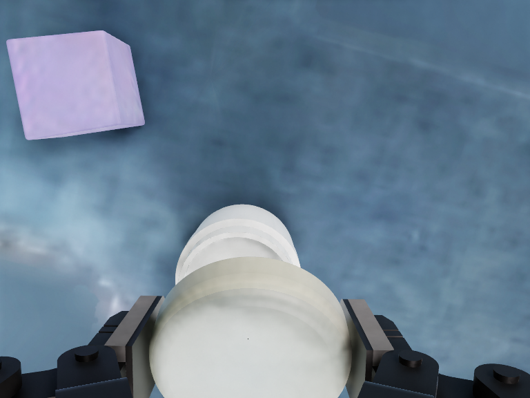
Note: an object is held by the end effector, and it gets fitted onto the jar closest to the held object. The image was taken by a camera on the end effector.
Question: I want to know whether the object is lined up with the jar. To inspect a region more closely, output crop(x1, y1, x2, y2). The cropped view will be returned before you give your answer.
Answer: crop(10, 78, 330, 398)
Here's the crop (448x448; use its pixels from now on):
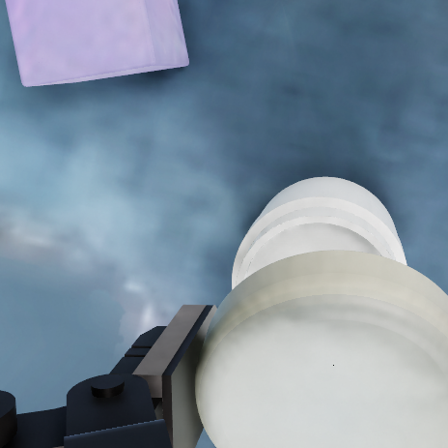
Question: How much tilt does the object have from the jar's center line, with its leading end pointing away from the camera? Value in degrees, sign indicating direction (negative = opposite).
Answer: -16
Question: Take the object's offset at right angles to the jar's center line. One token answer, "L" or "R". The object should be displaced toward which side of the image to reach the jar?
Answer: L
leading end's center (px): [338, 362]
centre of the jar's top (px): [318, 297]
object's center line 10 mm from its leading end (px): [337, 397]
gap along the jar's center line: 38.5 mm
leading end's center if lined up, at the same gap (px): [309, 361]
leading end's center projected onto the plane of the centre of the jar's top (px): [341, 298]
